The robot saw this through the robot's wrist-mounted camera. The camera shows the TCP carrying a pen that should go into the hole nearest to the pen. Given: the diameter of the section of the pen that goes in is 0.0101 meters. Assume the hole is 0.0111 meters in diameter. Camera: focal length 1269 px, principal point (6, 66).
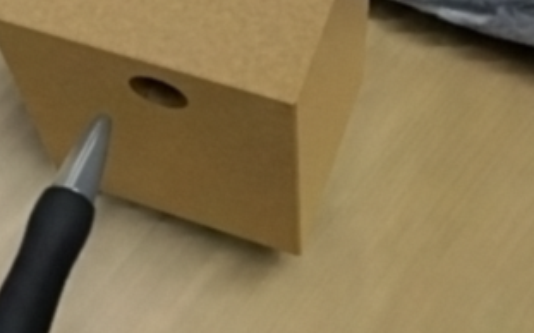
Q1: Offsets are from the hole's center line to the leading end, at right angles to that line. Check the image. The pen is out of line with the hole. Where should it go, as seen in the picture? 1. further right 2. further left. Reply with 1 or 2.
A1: 1
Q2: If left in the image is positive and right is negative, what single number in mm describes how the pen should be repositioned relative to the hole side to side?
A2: -7 mm
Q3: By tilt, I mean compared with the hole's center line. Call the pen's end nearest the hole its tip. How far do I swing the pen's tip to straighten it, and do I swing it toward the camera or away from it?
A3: 11.5°, toward the camera
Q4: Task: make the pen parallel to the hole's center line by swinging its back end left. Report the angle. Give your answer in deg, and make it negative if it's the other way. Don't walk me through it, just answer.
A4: 0.3
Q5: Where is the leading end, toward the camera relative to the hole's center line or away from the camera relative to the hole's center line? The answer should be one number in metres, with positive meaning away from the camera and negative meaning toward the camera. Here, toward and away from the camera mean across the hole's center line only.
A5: -0.002
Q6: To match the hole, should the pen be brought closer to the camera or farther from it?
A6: Farther
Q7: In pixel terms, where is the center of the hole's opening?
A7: (158, 92)
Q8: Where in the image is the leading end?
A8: (105, 117)
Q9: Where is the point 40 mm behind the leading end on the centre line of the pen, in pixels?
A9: (19, 320)
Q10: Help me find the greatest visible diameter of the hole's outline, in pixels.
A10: 63 px
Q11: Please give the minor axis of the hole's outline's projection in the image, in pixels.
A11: 23 px
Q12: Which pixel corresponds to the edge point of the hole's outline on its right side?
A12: (187, 104)
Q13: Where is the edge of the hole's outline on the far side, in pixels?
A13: (153, 102)
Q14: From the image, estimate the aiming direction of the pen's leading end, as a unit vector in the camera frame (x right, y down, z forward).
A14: [0.37, -0.77, 0.52]
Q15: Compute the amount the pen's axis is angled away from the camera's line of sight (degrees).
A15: 58.8°
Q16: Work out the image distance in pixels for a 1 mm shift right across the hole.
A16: 5.8
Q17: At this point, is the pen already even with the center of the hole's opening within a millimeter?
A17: no
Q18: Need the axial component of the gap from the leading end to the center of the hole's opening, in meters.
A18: 0.009 m
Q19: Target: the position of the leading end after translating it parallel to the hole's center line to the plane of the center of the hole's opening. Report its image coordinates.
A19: (123, 73)
